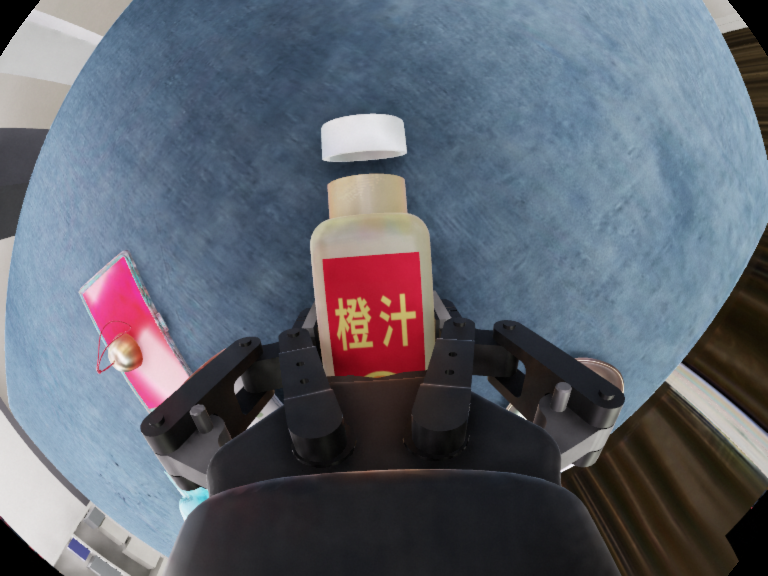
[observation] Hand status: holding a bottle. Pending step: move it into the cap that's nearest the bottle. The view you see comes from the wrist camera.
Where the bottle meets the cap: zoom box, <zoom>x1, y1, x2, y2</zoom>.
<zoom>170, 90, 500, 420</zoom>
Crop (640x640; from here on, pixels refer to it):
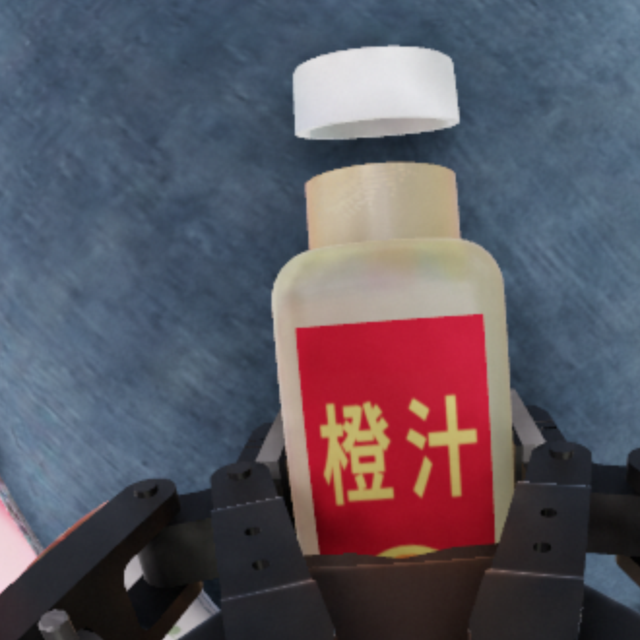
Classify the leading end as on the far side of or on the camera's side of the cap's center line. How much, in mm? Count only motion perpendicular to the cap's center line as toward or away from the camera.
Unclear from this view: somewhere between 10 mm to the camera's side and 7 mm to the far side. I'd look again from closer, or from another side.
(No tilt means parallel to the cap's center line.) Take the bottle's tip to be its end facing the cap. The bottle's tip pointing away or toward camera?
away
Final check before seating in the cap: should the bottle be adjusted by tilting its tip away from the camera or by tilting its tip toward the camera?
It should be adjusted by tilting its tip 11° toward the camera.
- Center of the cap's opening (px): [377, 128]
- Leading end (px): [380, 181]
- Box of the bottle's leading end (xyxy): [305, 162, 455, 196]
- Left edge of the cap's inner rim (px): [304, 135]
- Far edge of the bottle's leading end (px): [381, 195]
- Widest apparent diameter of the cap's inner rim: 147 px
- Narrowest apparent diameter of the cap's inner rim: 17 px
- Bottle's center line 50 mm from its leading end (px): [396, 393]
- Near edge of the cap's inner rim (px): [376, 118]
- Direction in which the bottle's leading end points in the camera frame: [-0.07, -0.99, -0.12]
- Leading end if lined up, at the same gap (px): [381, 181]
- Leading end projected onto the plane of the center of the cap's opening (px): [376, 125]
